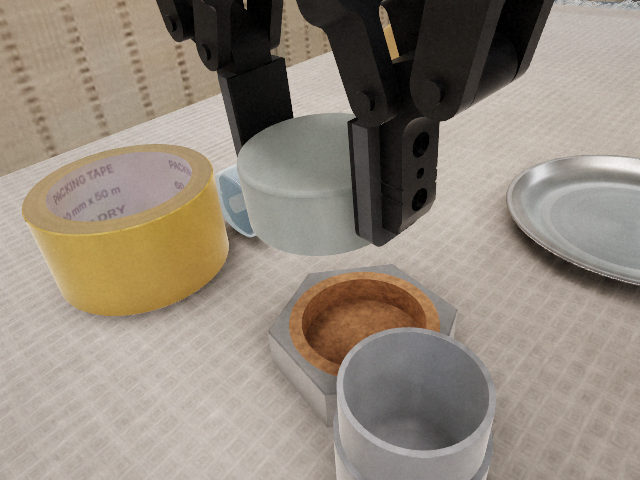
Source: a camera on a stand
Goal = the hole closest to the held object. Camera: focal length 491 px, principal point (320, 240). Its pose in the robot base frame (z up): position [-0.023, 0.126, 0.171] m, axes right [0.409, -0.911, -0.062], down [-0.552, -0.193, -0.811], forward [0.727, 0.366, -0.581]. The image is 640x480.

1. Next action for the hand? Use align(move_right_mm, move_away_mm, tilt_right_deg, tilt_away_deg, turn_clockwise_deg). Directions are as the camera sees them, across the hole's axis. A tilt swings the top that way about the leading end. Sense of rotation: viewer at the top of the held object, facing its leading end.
align(12.4, 10.8, 3, 3, 0)
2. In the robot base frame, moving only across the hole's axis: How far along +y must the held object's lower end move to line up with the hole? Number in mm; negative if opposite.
-7.2
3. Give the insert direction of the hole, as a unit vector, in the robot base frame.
[0.00, 0.00, -1.00]
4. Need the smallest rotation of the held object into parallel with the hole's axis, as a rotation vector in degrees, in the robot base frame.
[1, 4, 0]
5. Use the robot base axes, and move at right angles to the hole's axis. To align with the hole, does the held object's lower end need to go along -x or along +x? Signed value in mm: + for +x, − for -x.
14.8
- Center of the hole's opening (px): (363, 319)
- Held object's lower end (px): (325, 206)
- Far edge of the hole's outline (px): (360, 279)
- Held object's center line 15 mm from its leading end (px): (321, 167)
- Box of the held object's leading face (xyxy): [249, 167, 403, 256]
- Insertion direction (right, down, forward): [0.06, 0.81, 0.58]
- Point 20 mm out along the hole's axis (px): (362, 283)
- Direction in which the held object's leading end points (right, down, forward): [0.11, 0.78, 0.62]
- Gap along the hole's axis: 64.1 mm
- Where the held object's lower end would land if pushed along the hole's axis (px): (334, 339)
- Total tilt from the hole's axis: 4°
